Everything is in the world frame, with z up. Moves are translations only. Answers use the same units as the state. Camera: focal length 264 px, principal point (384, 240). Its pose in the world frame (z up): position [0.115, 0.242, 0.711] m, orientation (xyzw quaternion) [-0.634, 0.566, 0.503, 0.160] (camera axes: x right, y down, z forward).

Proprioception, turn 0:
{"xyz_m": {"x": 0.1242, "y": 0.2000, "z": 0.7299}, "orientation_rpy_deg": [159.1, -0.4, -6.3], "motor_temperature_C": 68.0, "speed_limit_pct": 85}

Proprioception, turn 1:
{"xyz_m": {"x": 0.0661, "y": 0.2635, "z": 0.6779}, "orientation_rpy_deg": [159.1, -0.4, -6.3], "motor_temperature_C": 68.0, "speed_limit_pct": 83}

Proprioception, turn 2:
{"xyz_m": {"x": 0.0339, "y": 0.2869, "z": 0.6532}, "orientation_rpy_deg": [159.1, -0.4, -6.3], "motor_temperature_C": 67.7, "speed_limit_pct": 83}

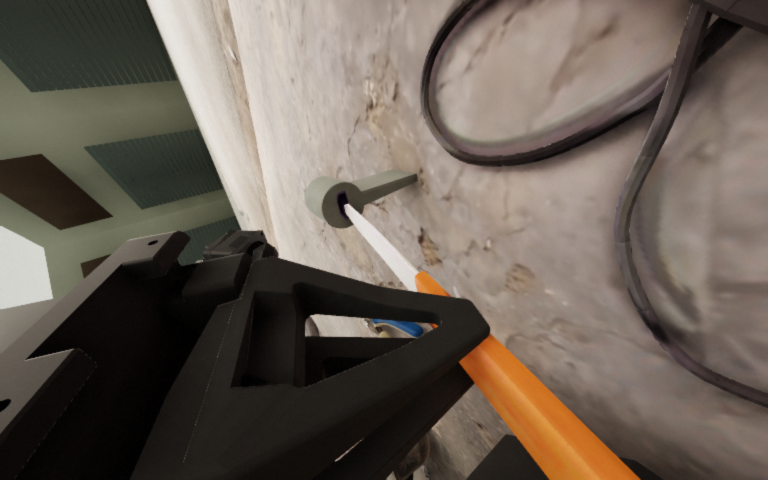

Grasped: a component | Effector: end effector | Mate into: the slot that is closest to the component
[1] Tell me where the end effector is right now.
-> {"x": 0.0339, "y": 0.2869, "z": 0.6532}
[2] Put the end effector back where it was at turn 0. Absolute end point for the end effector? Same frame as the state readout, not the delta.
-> {"x": 0.1242, "y": 0.2000, "z": 0.7299}
